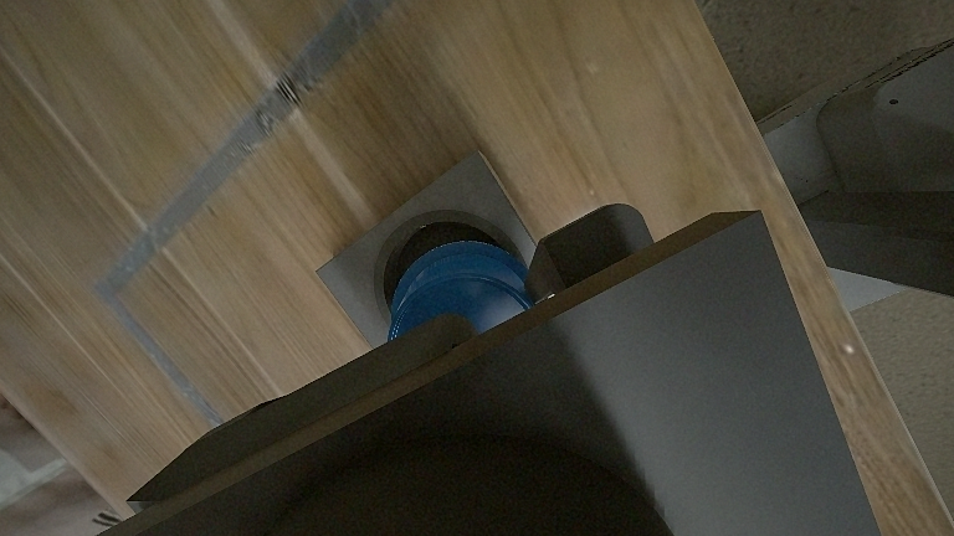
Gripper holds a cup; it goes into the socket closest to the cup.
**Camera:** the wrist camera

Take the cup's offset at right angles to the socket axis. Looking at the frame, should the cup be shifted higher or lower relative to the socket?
Higher

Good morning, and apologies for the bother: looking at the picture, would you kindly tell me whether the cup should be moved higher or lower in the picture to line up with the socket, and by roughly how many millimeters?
Higher, by 9 mm

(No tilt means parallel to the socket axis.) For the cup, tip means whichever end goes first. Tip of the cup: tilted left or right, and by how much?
Left by 11°

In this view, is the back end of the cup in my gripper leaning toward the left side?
No

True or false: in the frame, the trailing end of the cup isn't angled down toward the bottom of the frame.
True

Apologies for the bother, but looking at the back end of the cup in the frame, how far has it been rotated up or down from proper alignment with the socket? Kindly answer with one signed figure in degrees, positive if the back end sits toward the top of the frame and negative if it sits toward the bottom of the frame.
+6°
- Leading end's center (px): (467, 315)
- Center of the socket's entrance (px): (449, 292)
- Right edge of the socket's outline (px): (520, 296)
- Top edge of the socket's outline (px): (447, 221)
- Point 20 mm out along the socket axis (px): (439, 304)
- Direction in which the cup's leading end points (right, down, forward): [-0.02, -0.14, 0.99]
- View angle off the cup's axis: 18°
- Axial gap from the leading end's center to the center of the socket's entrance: 11 mm
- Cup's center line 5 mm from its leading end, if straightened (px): (466, 319)
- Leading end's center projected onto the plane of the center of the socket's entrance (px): (471, 307)
